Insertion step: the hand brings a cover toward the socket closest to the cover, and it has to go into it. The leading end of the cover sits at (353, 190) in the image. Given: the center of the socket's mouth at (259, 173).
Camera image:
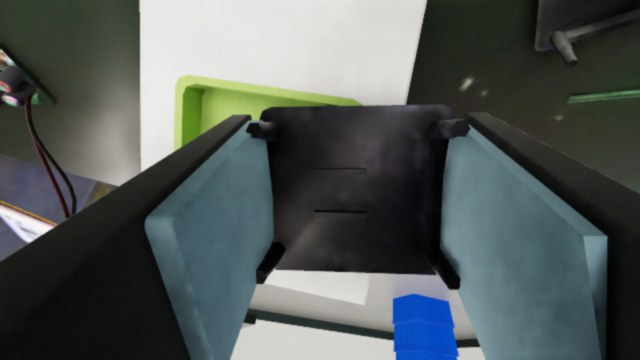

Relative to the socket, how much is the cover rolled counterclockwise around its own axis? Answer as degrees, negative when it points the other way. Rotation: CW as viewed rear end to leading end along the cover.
9
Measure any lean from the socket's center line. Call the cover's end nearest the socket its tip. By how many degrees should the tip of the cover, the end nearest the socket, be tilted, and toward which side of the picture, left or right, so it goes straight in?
3° to the right
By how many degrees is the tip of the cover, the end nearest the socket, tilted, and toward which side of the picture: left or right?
3° to the left
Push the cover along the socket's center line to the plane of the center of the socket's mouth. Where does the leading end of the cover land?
(354, 180)
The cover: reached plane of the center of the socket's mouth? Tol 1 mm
No
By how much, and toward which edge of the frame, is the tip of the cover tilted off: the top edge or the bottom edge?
5° toward the bottom edge
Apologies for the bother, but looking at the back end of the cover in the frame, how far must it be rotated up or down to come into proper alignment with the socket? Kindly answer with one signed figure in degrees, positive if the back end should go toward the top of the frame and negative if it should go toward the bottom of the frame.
-5°
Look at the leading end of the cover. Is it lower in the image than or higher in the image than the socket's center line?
Lower
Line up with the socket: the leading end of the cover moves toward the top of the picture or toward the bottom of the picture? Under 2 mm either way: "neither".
neither
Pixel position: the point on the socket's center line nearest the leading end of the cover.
(245, 181)
